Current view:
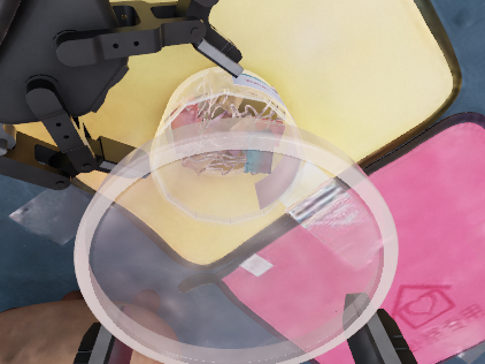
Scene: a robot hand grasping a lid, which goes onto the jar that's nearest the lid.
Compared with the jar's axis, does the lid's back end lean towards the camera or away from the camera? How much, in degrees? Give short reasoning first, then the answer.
If it were straight, the lid would be seen about 45° from end-on
It's seen about 45° from end-on
Its back end leans 45 - 45 = 0°
Final answer: 0 degrees
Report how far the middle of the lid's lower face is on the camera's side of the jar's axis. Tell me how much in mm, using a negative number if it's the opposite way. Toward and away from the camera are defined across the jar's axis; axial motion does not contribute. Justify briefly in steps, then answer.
Leading end at x=235, y=254, jar at x=228, y=164
Gap along the axis ≈ 88.8 mm
Pushed straight on, it lands at x=225, y=140
Its miss has a component of 23.7 px towards the camera
Scale that way ≈ 1.48 px/mm
Offset = 23.7 / 1.48 = 16.0 mm
Final answer: 16.0
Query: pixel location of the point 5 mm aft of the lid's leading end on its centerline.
x=235, y=266
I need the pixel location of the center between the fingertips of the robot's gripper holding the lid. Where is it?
x=236, y=300
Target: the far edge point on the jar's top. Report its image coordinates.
x=233, y=223
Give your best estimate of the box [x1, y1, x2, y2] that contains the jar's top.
[153, 93, 301, 223]
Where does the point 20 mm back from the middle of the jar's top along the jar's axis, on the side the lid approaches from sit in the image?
x=229, y=182
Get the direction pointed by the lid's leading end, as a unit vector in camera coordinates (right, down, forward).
[-0.01, -0.41, 0.91]
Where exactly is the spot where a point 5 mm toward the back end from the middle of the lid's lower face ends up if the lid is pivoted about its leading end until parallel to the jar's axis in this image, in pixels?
x=236, y=266
